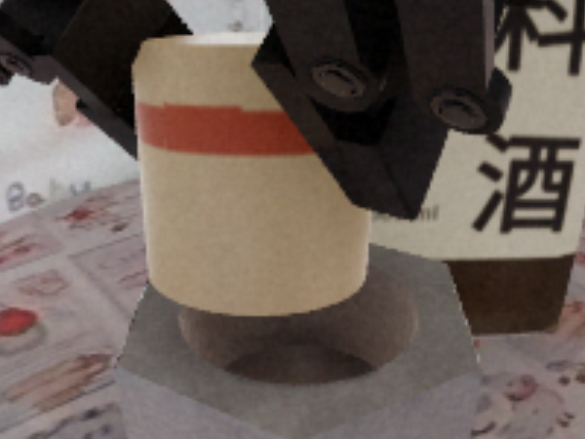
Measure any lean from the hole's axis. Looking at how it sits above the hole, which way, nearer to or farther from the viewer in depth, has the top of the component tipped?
Away from the viewer
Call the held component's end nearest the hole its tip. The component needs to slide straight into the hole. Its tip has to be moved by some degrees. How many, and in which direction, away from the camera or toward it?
7 degrees, away from the camera.
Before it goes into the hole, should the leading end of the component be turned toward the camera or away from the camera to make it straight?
away
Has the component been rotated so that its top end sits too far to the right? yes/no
yes
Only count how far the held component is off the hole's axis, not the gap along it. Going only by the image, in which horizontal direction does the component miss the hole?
Leftward
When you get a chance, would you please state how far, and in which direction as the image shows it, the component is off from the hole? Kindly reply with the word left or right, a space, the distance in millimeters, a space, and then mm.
left 5.6 mm
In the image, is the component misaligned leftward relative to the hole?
Yes
